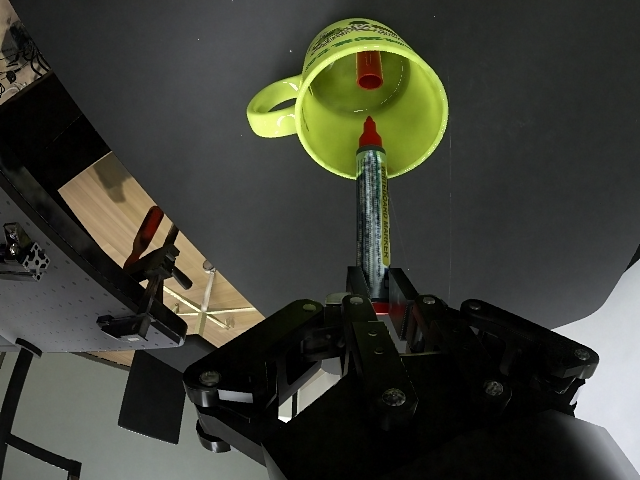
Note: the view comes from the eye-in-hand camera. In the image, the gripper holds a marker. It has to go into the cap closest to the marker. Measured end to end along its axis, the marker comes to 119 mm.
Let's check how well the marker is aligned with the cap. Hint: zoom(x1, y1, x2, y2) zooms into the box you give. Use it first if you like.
zoom(320, 50, 440, 170)
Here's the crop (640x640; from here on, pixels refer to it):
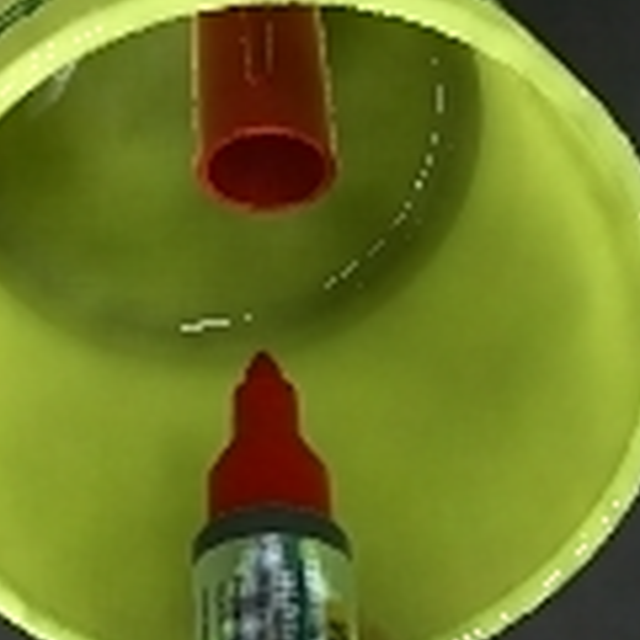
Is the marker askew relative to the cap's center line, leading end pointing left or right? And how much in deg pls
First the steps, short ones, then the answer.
Leading end at [262, 352]
30 mm back along its center line: [272, 570]
If it were straight, that would be at [270, 577]
The difference has a component of 1.8 px right
At about 9.04 px/mm, that's 1.8 / 9.04 = 0.2 mm
Its rear end leans asin(0.2 / 30) = 0° that way
=> 0°
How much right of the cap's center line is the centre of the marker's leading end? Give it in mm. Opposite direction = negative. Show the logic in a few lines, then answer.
Leading end at [262, 352], cap at [267, 171]
Gap along the axis ≈ 30.0 mm
Pushed straight in, it lands at [252, 159]
Its miss has a component of 14.1 px left
Scale that way ≈ 7.91 px/mm
Offset = 14.1 / 7.91 = 1.8 mm
=> -1.8
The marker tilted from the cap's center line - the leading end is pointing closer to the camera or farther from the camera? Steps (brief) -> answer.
Leading end at [262, 352]
30 mm back along its center line: [272, 570]
If it were straight, that would be at [270, 577]
The difference has a component of 6.6 px closer to the camera
At about 3.91 px/mm, that's 6.6 / 3.91 = 1.7 mm
Its rear end leans asin(1.7 / 30) = 3° that way, so its leading end points farther from the camera
=> Farther
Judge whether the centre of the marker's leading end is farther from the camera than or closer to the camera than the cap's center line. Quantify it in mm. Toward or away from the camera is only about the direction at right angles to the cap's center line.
Closer, 2.5 mm
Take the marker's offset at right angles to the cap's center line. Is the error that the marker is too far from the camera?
No
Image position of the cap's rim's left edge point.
[207, 173]
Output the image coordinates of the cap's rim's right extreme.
[327, 169]
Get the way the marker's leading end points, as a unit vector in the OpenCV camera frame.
[0.03, -0.97, 0.25]
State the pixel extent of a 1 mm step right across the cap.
7.9
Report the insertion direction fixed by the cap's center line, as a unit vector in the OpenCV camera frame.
[0.03, -0.98, 0.19]
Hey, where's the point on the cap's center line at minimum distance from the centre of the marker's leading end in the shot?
[277, 363]
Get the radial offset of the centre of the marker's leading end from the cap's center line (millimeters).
3.1 mm
